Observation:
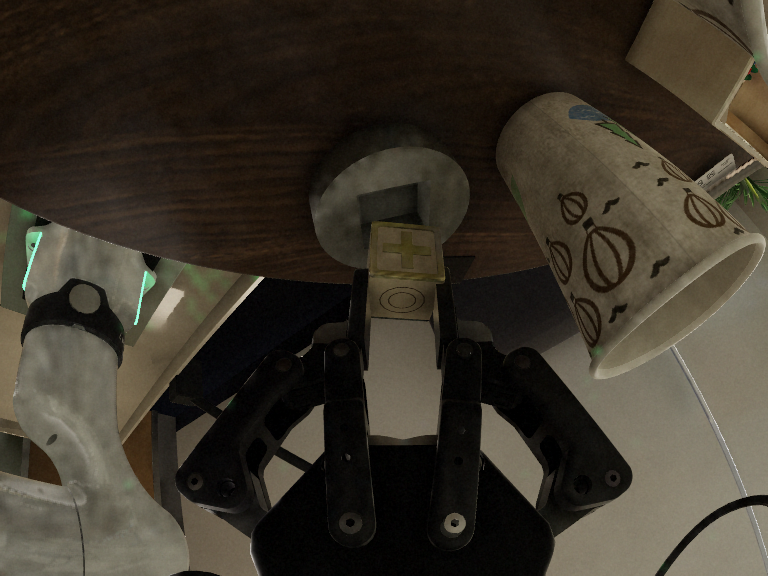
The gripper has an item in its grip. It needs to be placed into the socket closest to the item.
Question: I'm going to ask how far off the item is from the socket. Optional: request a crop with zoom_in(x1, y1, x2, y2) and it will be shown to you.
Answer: zoom_in(310, 110, 530, 330)
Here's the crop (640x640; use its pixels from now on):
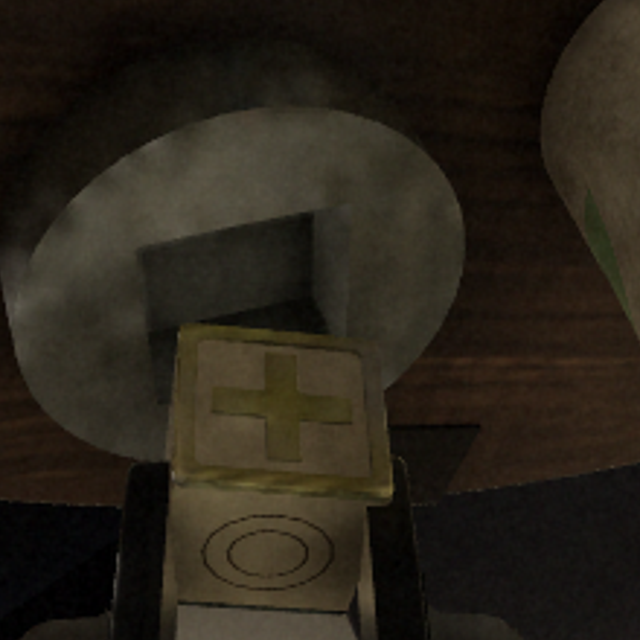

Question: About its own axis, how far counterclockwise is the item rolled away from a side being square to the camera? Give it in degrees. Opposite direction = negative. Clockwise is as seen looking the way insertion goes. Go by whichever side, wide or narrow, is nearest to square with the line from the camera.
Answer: -9

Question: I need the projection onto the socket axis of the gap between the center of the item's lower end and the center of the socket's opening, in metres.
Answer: 0.010

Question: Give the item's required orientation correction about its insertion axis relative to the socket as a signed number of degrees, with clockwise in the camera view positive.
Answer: -9°

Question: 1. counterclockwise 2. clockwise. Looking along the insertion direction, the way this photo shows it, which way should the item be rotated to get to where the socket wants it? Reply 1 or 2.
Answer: 1

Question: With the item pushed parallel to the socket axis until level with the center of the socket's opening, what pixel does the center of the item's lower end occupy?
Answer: [248, 357]

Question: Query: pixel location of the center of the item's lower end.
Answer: [265, 399]

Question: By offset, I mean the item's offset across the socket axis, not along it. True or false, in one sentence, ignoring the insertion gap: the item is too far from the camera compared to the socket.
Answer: True, it is too far from the camera.

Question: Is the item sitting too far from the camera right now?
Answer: Yes

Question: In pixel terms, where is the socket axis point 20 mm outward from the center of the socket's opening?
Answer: [288, 401]

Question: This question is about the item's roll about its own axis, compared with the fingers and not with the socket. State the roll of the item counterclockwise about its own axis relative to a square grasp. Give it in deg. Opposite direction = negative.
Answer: -8

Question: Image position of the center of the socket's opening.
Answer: [249, 309]

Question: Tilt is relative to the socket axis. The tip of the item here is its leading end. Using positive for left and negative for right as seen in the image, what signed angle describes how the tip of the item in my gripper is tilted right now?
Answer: -15°

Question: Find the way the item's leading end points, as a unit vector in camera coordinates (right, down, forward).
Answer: [0.01, -0.81, 0.58]

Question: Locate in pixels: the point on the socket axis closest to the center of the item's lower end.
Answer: [267, 351]

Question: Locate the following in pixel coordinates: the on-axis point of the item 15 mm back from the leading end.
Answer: [266, 475]
